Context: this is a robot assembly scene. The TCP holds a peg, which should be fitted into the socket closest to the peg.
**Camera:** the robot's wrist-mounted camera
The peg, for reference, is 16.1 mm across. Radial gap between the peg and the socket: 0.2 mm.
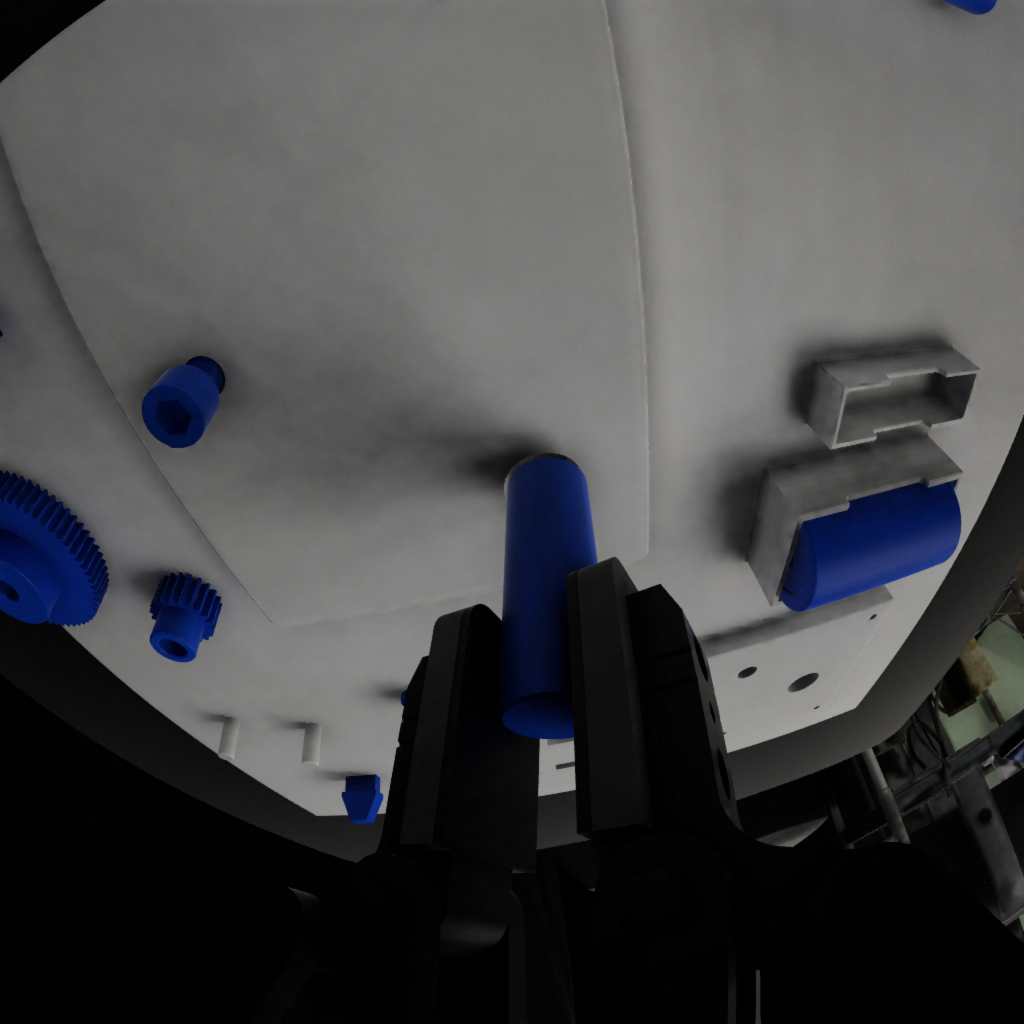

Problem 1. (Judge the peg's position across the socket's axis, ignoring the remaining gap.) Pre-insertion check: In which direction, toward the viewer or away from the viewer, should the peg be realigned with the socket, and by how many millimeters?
Away from the viewer, 4.1 mm
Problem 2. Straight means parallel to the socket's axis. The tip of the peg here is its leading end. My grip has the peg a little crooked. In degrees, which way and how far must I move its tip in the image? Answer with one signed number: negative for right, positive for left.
7.3°
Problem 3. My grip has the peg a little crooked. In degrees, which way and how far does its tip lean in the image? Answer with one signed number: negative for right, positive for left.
-7.3°
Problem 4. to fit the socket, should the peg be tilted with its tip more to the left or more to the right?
left
